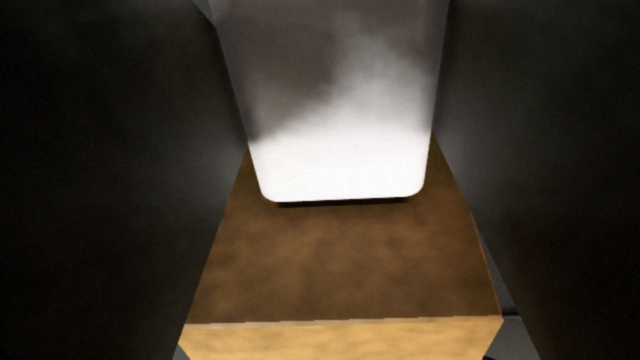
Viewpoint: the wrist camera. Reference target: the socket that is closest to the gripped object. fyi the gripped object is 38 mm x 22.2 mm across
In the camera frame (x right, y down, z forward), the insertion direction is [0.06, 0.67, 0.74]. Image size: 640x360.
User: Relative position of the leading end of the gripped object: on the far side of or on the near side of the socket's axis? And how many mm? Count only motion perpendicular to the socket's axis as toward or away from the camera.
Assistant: Near side, 2.7 mm

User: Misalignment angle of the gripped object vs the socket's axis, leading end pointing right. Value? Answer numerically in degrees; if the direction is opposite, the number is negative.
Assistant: 1

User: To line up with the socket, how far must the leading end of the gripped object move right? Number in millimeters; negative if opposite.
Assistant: 0.0

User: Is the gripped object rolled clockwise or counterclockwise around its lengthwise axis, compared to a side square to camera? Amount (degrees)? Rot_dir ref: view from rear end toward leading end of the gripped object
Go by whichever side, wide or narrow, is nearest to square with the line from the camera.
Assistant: Clockwise, 1°
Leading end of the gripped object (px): [340, 164]
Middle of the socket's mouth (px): [340, 169]
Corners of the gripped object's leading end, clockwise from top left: [267, 137], [413, 130], [427, 196], [258, 203]
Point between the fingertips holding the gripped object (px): [330, 81]
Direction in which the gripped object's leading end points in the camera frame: [0.08, 0.67, 0.74]
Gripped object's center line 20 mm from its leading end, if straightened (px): [337, 97]
